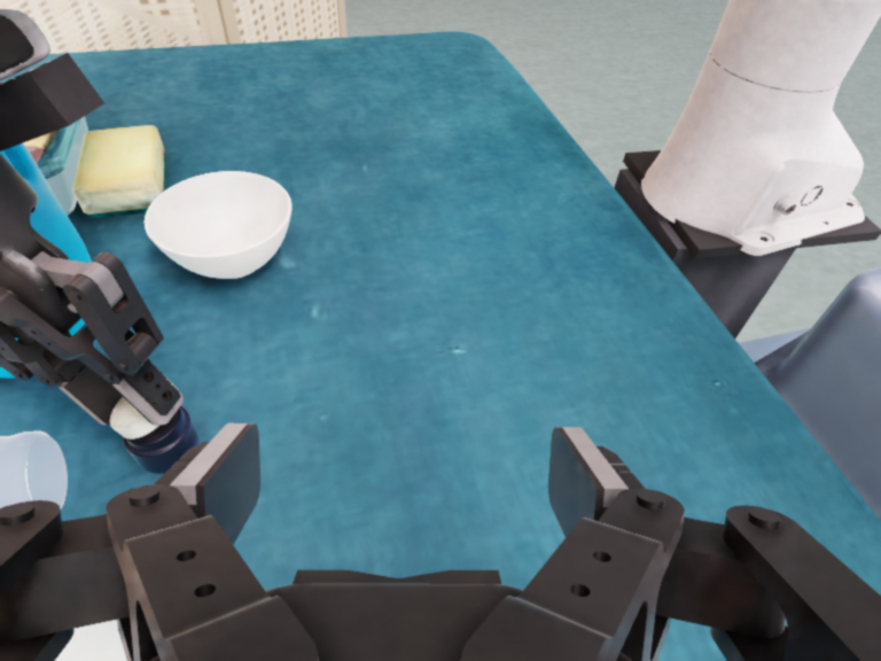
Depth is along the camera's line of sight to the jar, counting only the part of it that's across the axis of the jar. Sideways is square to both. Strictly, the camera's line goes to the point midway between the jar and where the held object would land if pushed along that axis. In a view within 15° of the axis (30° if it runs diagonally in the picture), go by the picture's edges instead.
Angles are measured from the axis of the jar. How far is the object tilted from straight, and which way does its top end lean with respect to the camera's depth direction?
20 degrees, top end away from the camera
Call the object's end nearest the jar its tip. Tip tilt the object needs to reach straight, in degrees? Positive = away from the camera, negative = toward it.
+20°
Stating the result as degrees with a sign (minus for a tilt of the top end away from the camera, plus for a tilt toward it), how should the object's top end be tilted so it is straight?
+20°
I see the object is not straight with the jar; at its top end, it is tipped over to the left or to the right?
It is tipped to the left.
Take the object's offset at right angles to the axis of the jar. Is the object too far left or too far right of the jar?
right
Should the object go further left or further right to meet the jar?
left
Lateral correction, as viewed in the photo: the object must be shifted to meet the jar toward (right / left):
Left
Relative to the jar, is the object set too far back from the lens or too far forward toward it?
Too far forward toward the lens, 2.5 mm.
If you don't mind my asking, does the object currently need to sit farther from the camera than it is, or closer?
farther
